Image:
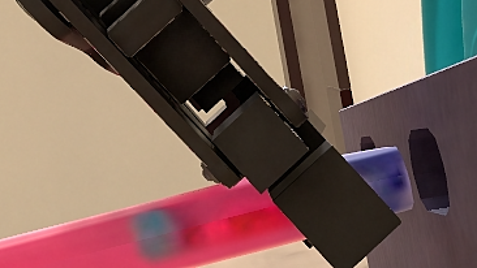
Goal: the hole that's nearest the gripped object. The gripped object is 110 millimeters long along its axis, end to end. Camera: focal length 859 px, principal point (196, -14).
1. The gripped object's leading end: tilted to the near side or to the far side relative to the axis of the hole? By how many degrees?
Near side, 1 deg

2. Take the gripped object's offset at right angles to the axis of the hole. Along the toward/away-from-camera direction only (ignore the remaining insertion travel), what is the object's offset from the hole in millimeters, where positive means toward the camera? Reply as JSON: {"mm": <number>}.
{"mm": 2.5}

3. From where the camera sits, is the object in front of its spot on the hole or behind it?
in front

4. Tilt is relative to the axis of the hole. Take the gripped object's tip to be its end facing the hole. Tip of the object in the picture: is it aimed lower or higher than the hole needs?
higher

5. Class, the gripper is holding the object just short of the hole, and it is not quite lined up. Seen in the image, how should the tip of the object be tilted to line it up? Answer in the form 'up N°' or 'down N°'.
down 3°
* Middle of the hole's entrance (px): (427, 170)
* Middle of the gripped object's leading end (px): (398, 176)
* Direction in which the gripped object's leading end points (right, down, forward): [0.98, -0.22, 0.00]
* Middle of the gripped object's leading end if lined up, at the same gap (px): (395, 175)
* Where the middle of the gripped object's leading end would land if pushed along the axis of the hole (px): (430, 171)
